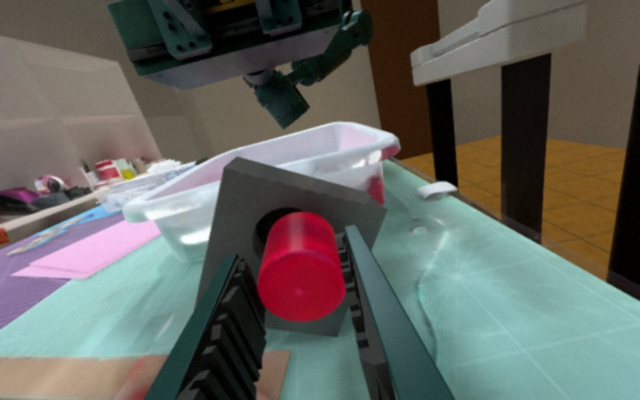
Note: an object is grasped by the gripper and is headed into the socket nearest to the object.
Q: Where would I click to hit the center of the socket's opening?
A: [286, 239]
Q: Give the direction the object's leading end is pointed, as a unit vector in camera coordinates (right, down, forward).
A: [-0.07, -0.39, 0.92]
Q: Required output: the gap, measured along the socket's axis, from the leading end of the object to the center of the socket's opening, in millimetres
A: 8 mm
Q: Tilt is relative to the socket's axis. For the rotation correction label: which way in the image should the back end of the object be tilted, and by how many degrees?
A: Right, 5°
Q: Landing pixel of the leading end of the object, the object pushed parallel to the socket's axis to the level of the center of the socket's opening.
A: [300, 233]
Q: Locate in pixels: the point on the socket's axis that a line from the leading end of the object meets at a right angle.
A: [286, 248]
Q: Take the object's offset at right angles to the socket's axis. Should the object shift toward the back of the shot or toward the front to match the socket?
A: Toward the back
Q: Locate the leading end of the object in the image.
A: [301, 242]
